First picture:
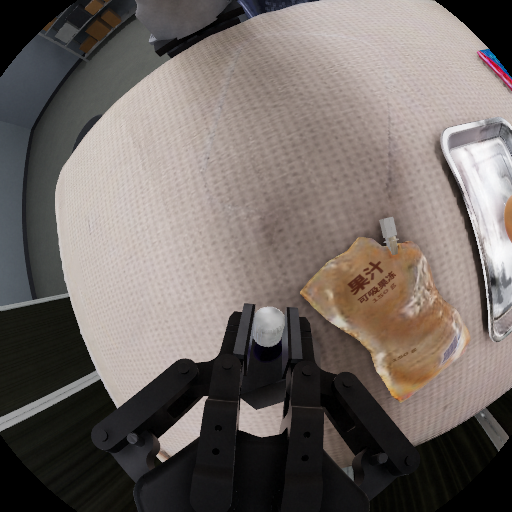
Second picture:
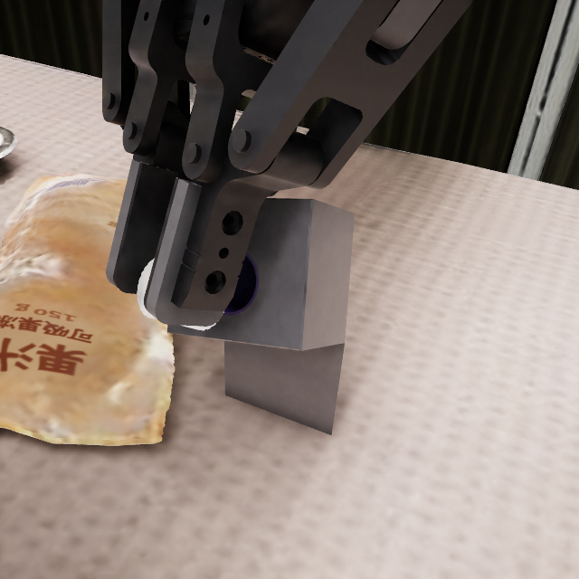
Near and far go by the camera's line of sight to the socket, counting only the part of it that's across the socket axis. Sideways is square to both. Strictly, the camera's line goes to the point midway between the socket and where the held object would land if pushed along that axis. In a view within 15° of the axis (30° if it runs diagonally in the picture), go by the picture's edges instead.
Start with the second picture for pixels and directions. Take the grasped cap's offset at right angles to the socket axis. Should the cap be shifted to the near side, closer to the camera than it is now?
Yes

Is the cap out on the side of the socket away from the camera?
Yes

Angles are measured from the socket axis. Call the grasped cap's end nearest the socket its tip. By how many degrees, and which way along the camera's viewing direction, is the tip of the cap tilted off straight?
18° toward the camera

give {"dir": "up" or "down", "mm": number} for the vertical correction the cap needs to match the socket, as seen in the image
{"dir": "up", "mm": 6.1}

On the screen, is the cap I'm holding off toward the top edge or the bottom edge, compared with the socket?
bottom

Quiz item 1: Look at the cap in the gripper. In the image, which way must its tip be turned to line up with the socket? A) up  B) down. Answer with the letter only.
A
